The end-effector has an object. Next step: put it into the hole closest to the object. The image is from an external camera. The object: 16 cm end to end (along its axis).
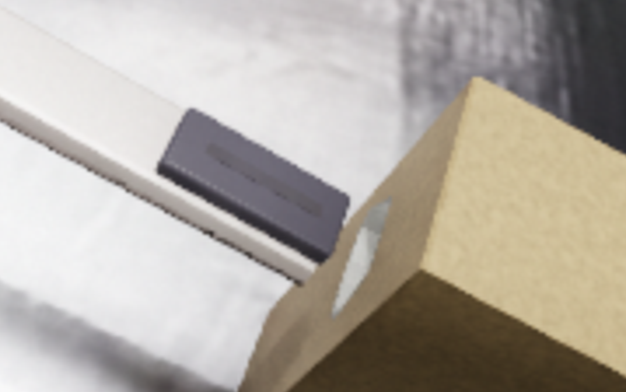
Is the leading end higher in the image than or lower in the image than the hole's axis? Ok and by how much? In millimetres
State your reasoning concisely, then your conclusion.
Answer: Leading end at x=331, y=237, hole at x=362, y=251
Gap along the axis ≈ 5.2 mm
Pushed straight in, it lands at x=361, y=253
Its miss has a component of 2.6 px toward the bottom of the picture
Scale that way ≈ 6.73 px/mm
Offset = 2.6 / 6.73 = 0.4 mm
Answer: 0.4 mm lower
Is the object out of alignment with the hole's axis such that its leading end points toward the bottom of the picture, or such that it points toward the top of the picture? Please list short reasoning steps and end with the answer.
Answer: Leading end at x=331, y=237
50 mm back along its center line: x=31, y=68
If it were straight, that would be at x=28, y=79
The difference has a component of 10.6 px toward the top of the picture
At about 6.97 px/mm, that's 10.6 / 6.97 = 1.5 mm
Its back end leans asin(1.5 / 50) = 2° that way, so its leading end points toward the bottom of the picture
Answer: Down
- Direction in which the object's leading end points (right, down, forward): [0.86, 0.49, 0.12]
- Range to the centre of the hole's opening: 14.5 cm
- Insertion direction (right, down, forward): [0.88, 0.47, 0.07]
